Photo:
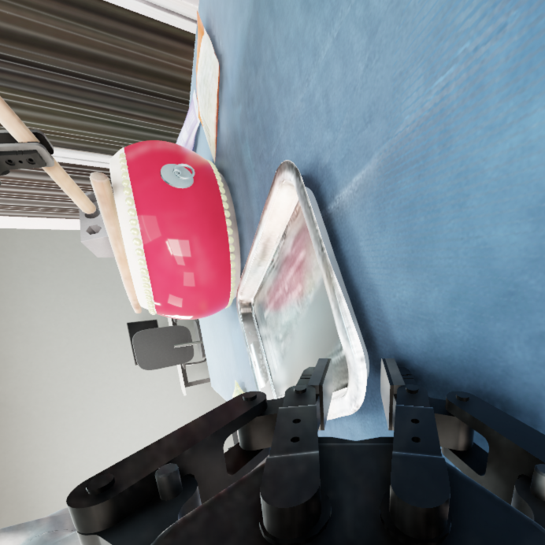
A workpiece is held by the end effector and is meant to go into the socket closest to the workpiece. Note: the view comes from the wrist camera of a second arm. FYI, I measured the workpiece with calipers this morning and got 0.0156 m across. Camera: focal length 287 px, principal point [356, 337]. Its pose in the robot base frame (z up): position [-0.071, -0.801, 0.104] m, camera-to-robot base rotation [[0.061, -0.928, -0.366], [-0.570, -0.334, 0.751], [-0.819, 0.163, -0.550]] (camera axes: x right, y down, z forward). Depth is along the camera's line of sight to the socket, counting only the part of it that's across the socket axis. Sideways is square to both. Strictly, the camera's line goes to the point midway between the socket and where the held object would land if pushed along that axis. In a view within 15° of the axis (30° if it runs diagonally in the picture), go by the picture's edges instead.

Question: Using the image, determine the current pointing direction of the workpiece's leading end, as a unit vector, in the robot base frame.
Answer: [-0.73, 0.58, -0.35]

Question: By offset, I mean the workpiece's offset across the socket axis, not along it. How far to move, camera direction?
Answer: 2.6 mm toward the camera.

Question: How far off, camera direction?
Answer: 2.6 mm too far from the camera.

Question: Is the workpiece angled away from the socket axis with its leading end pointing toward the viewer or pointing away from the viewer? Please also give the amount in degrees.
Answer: 1° toward
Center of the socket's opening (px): [92, 213]
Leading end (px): [91, 211]
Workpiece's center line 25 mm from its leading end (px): [76, 194]
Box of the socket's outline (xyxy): [84, 208, 100, 218]
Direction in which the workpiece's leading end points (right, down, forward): [-0.09, 0.43, 0.90]
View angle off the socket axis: 56°
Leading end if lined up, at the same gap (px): [91, 212]
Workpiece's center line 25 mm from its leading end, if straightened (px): [76, 194]
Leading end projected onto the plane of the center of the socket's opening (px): [92, 212]
